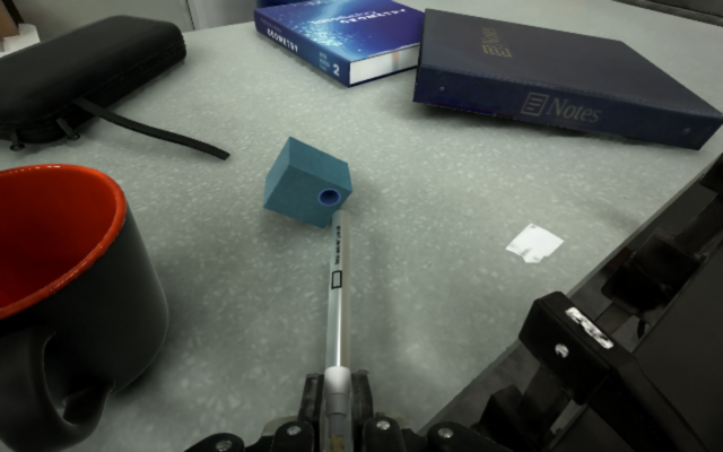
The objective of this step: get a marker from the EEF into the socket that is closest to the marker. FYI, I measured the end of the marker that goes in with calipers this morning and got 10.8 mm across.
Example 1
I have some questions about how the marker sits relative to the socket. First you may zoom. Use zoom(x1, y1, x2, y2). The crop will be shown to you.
zoom(280, 160, 400, 280)
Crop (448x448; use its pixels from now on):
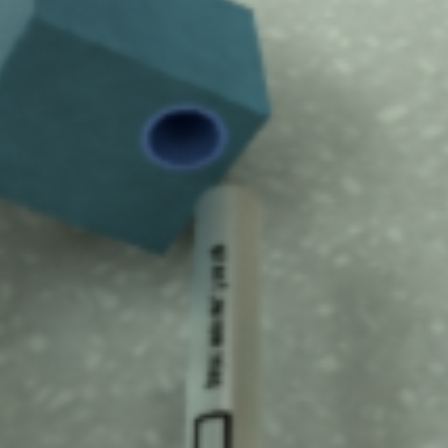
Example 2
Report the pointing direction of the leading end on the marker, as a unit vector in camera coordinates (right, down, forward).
[-0.03, -0.70, 0.71]
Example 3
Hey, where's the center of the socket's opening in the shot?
(184, 138)
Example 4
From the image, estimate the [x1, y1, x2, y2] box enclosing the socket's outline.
[148, 110, 219, 165]
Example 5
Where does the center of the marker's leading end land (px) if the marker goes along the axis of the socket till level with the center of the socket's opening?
(218, 125)
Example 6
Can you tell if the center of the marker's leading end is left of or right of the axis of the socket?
right
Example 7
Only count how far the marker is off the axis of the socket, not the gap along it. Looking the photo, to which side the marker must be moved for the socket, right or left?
Left
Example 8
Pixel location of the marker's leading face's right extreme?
(261, 203)
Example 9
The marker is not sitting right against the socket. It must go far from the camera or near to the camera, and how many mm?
Far from the camera, by 2.1 mm.
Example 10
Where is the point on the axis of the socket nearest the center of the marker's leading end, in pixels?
(192, 218)
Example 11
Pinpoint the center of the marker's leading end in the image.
(228, 204)
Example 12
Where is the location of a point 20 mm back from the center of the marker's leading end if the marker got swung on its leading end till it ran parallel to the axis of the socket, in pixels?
(240, 292)
